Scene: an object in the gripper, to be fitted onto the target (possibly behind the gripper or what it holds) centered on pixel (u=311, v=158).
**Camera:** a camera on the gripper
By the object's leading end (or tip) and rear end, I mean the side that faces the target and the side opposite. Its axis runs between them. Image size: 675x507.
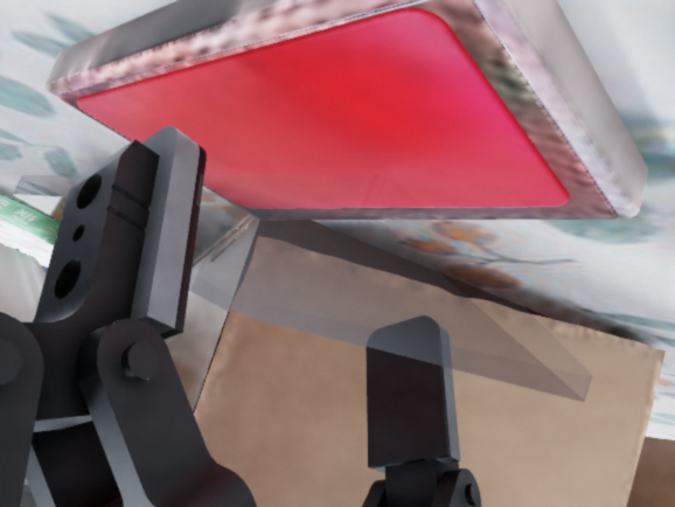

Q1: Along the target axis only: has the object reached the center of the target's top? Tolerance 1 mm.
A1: no
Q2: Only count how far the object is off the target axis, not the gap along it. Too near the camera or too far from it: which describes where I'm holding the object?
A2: Too far from it.
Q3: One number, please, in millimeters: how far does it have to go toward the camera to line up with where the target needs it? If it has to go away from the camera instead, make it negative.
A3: +4.9 mm
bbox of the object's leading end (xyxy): [16, 173, 604, 383]
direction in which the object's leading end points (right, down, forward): [0.37, -0.90, 0.20]
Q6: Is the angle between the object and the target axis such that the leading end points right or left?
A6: right
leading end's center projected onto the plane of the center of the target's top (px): (308, 165)
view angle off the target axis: 68.0°
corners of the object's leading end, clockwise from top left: (16, 175), (388, 173), (604, 383), (237, 298)
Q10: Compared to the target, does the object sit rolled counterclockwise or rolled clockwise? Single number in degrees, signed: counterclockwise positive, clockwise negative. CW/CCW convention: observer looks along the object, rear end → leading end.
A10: 1.1
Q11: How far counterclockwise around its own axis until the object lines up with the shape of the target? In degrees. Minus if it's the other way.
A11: -1.1
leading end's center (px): (275, 267)
